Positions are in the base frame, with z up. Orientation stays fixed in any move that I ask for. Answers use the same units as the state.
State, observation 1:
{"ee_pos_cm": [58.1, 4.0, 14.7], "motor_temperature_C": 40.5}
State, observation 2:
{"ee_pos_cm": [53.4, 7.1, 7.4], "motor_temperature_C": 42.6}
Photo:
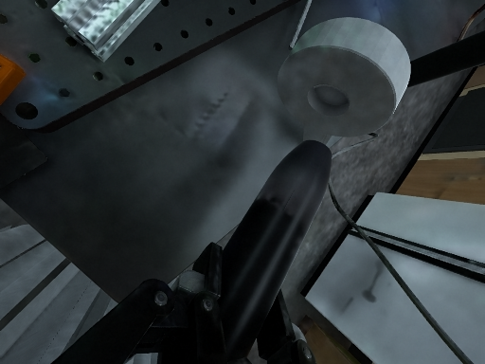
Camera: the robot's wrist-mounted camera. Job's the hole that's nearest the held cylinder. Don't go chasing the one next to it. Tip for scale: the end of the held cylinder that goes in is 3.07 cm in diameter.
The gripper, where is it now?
[53.4, 7.1, 7.4]
